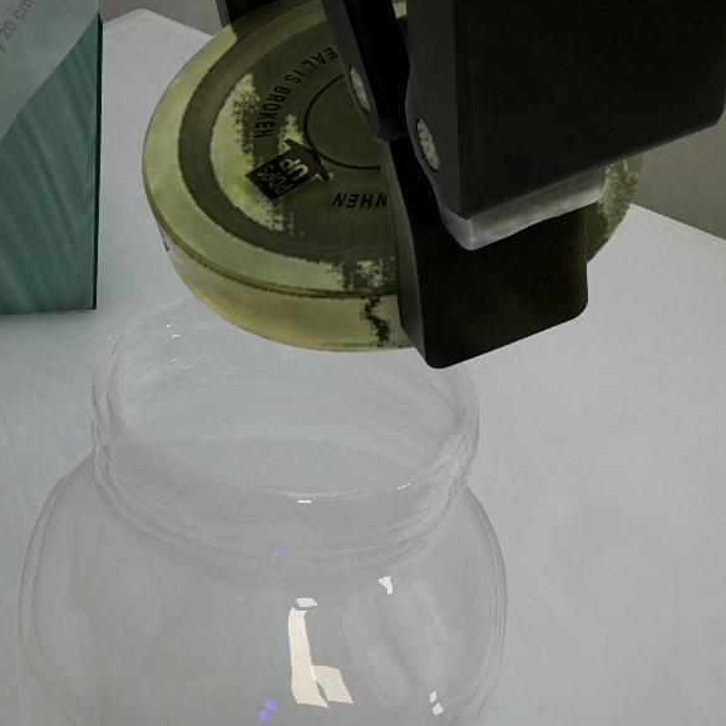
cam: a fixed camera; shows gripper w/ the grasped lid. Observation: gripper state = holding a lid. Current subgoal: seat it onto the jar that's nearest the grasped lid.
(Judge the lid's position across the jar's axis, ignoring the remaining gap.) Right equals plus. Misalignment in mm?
12 mm

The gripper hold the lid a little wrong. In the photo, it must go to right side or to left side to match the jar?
Left side

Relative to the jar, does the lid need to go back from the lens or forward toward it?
Back from the lens, 17 mm.

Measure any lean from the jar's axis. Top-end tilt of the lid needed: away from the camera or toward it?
The top end needs tilting 15° away from the camera.

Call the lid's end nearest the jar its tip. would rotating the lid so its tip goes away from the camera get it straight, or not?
no
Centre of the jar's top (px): (289, 377)
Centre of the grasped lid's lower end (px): (398, 172)
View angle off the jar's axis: 56°
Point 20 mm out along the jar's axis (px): (300, 267)
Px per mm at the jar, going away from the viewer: 3.6
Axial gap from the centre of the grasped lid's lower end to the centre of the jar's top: 47 mm
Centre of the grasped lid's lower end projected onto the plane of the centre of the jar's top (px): (361, 450)
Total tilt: 22°
